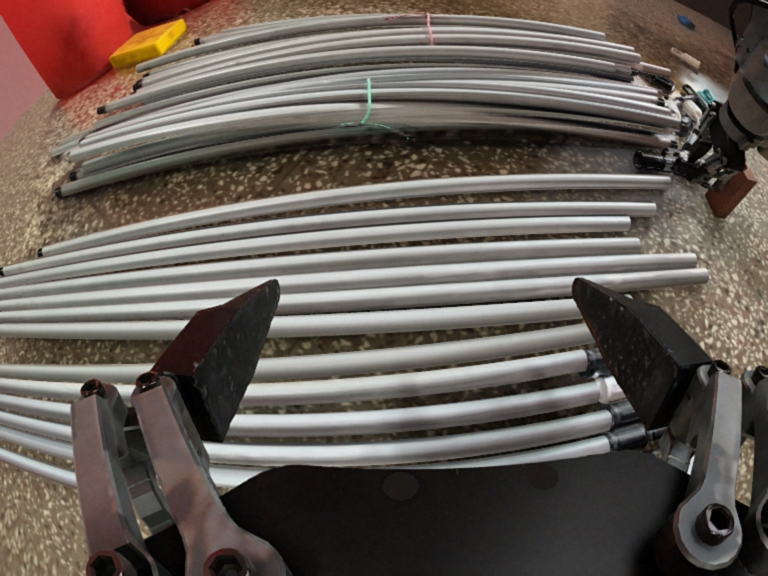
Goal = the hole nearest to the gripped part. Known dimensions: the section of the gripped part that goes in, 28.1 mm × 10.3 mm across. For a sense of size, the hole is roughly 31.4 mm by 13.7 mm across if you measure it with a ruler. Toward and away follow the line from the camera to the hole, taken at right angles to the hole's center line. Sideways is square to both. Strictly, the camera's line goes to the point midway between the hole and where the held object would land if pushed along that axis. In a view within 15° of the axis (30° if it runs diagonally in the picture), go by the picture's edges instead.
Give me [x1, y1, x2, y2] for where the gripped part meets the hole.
[650, 130, 750, 230]
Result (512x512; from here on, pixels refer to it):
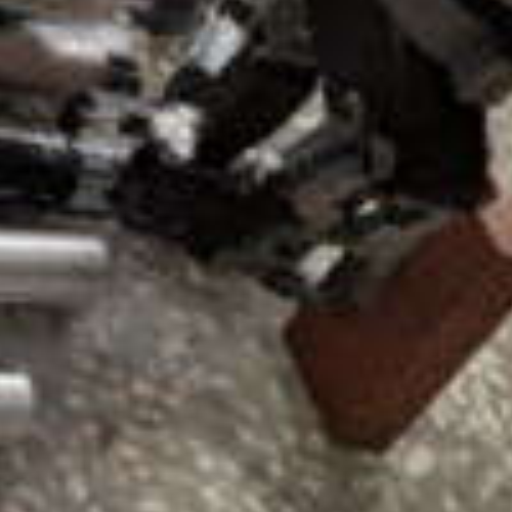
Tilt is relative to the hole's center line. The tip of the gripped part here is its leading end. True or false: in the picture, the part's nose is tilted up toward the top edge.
False
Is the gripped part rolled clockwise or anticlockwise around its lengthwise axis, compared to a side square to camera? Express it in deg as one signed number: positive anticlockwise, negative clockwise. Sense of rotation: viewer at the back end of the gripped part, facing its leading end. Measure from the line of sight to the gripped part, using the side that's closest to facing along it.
-17
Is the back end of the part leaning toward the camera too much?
No
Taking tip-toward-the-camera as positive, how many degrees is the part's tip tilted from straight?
11 degrees
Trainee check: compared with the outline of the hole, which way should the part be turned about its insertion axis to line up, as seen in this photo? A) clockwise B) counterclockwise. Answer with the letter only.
A
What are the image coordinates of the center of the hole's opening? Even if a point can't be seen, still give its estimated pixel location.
x=386, y=256
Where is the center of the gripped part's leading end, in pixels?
x=355, y=272
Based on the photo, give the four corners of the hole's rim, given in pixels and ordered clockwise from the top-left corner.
x=403, y=203, x=423, y=239, x=367, y=307, x=349, y=272
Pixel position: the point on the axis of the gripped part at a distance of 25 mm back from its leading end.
x=293, y=245
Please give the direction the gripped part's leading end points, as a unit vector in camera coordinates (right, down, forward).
[0.96, 0.23, -0.19]
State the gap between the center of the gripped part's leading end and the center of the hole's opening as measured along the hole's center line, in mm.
15.5
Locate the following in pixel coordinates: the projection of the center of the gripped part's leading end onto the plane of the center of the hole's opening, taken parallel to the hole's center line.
x=387, y=280
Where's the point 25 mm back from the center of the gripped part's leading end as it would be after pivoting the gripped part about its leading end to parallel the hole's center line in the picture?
x=300, y=259
